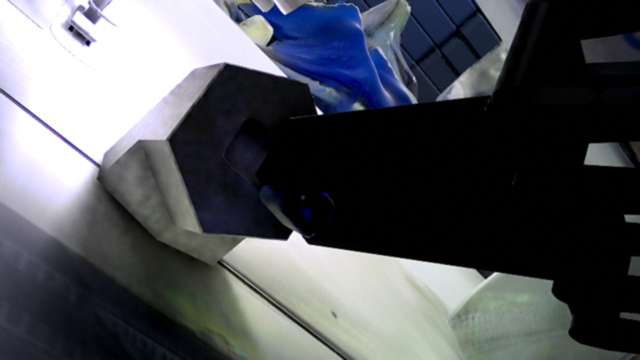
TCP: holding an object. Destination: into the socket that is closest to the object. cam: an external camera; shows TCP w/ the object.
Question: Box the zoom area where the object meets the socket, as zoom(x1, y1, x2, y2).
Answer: zoom(170, 20, 390, 240)
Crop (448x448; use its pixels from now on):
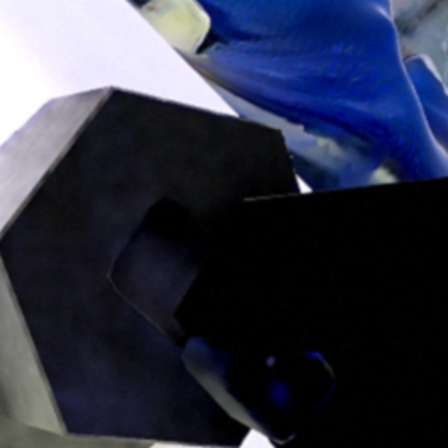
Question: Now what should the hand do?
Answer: Swing the object's rear end 9 degrees toward the top of the picture, pivoting on its leading end. Roll it 5 degrees counterclockwise, as seen from its rear end. Shift the object 11.7 mm toward the top of the picture and 3.4 mm to the near side. Then push it straight in.
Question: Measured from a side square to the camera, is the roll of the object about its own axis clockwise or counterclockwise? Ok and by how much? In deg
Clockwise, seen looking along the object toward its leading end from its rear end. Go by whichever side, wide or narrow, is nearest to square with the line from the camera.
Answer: 19 degrees clockwise
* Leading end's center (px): (235, 357)
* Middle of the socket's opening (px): (179, 274)
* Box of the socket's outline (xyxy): [98, 187, 254, 359]
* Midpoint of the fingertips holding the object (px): (281, 331)
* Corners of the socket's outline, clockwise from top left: (163, 187), (254, 272), (194, 359), (98, 277)
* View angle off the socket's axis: 28 degrees
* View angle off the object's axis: 32 degrees
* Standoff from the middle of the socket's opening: 13.8 mm
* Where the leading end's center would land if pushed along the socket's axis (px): (190, 351)
